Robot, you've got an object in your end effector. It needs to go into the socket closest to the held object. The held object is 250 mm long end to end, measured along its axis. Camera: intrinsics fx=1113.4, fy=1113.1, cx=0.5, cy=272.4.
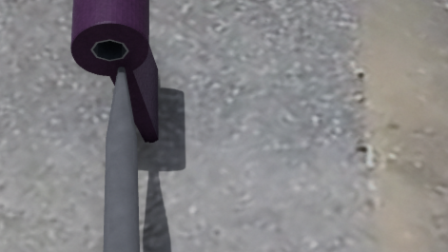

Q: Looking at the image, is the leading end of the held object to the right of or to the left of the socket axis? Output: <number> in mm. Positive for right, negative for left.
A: 3.2
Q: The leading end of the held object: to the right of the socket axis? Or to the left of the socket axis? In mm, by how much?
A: 3.2 mm right
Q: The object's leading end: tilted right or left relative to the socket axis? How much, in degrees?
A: 1° left
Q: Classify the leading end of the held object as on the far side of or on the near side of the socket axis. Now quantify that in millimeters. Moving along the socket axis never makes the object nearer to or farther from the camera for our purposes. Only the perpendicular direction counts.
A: 6.4 mm to the far side
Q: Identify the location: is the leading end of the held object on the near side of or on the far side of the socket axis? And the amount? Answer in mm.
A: 6.4 mm to the far side
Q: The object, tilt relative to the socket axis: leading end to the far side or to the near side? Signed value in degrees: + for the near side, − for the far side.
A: -4
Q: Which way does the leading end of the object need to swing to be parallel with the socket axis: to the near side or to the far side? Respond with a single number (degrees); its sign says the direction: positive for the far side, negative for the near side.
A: -4
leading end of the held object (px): (121, 69)
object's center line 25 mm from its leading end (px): (121, 138)
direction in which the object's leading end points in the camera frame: [0.06, -0.82, 0.58]
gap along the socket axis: 0.9 mm
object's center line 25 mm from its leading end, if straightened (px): (120, 142)
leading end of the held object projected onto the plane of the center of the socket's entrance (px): (121, 66)
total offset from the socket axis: 7.2 mm
